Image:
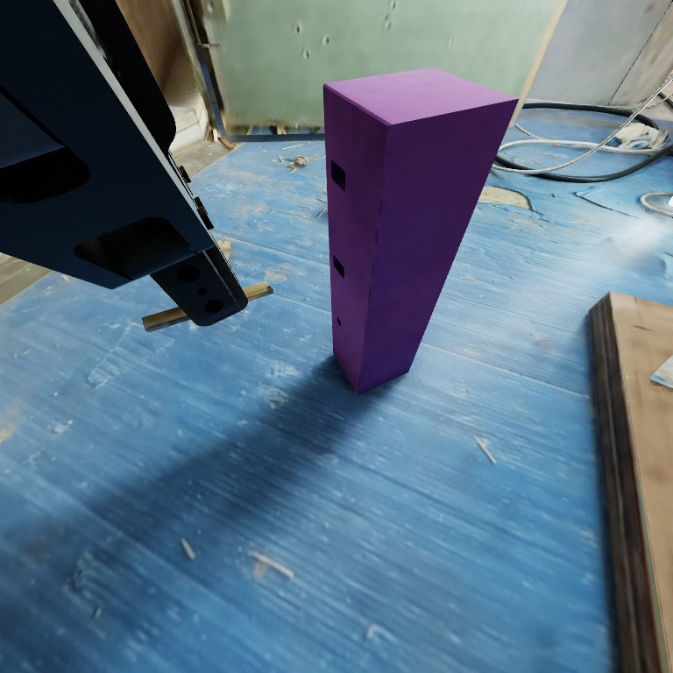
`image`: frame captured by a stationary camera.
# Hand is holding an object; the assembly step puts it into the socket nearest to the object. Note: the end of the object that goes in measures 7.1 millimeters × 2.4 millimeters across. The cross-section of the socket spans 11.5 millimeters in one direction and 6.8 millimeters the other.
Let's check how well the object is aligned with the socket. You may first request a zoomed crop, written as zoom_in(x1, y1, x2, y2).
zoom_in(220, 190, 370, 340)
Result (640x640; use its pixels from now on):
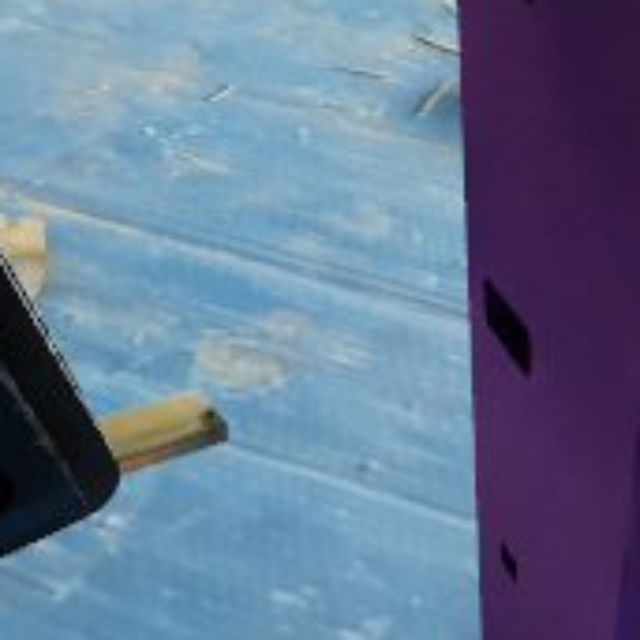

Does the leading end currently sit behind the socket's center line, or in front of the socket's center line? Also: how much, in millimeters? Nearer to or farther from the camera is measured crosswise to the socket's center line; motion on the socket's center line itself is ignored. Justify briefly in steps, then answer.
Leading end at (219,412), socket at (506,327)
Gap along the axis ≈ 32.5 mm
Pushed straight in, it lands at (497,320)
Its miss has a component of 7.3 px away from the viewer
Scale that way ≈ 2.99 px/mm
Offset = 7.3 / 2.99 = 2.4 mm
Answer: Behind, 2.4 mm

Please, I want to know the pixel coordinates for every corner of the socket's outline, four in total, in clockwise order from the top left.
(483,272), (530,334), (530,382), (484,320)

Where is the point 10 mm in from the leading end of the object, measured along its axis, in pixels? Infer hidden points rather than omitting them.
(126,440)

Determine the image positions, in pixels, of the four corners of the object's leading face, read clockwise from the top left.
(205,383), (230,425), (233,442), (208,399)

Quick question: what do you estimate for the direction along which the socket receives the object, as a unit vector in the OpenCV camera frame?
[0.90, -0.36, 0.25]

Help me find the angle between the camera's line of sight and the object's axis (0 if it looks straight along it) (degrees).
79 deg

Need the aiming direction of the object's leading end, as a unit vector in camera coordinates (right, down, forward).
[0.87, -0.35, 0.34]

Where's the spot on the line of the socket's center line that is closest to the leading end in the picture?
(225,421)
